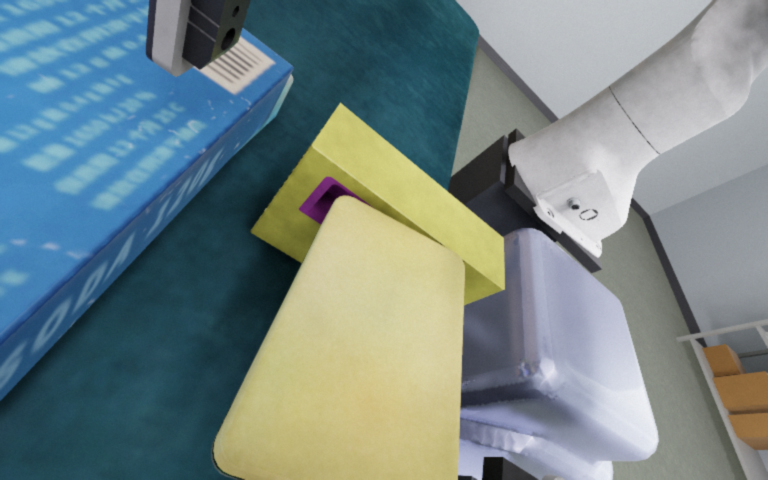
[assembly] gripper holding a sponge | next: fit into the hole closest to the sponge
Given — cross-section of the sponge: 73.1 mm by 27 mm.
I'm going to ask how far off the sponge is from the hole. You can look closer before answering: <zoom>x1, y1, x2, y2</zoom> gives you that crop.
<zoom>250, 50, 680, 480</zoom>
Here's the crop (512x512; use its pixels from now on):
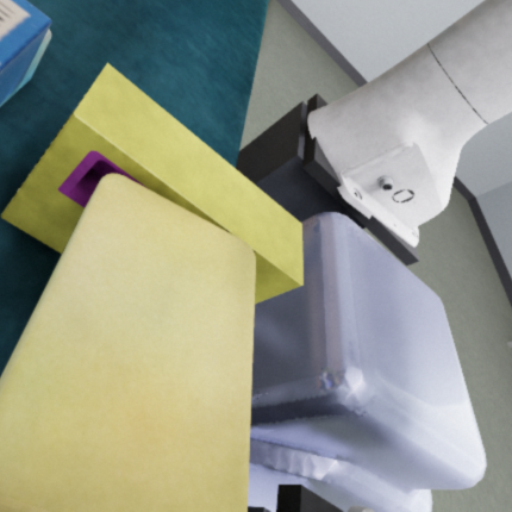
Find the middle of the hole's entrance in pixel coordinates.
(152, 225)
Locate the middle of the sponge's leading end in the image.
(171, 225)
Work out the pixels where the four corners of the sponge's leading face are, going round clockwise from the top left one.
(115, 168), (252, 242), (217, 272), (92, 208)
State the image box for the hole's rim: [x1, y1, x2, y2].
[67, 157, 235, 277]
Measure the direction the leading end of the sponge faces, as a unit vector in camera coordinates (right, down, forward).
[0.20, -0.69, 0.70]
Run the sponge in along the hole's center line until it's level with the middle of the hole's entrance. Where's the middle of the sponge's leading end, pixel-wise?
(172, 221)
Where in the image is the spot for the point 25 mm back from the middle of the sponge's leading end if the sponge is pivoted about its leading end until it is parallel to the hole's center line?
(158, 271)
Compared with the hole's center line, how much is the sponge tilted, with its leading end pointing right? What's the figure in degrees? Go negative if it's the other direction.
-0.8
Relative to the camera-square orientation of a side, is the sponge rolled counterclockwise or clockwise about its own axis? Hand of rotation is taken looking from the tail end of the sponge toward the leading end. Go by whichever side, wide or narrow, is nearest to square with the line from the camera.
Clockwise
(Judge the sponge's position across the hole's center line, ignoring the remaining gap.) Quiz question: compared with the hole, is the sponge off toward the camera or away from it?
Toward it
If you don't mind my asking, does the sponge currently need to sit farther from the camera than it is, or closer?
farther
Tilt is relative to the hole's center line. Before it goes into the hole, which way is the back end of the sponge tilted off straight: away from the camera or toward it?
The back end is tilted 3.2° toward the camera.
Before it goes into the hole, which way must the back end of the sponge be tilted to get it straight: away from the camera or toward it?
The back end must be tilted 3.2° away from the camera.
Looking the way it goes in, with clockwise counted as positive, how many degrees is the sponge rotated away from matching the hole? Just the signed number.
-10.3
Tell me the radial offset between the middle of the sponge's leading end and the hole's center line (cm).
1.0
